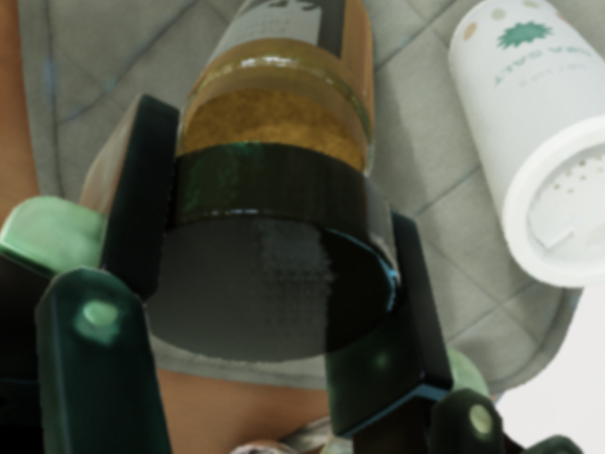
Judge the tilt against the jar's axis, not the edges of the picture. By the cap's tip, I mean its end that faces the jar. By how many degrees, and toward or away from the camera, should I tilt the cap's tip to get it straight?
14 degrees, away from the camera.

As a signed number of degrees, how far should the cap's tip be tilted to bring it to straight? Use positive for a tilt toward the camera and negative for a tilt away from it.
-14°

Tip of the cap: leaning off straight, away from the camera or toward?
Toward

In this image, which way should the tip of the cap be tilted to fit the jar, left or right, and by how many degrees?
Right, 10 degrees

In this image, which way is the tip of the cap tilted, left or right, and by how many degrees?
Left, 10 degrees

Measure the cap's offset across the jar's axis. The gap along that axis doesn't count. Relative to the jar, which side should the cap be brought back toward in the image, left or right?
Left

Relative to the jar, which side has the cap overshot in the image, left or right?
Right

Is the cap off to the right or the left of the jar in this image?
The right

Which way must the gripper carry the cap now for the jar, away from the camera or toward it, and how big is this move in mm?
Away from the camera, 3 mm.

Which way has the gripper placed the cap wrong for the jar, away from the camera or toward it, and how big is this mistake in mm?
Toward the camera, 3 mm.

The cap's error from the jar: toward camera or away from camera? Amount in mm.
Toward camera, 3 mm.
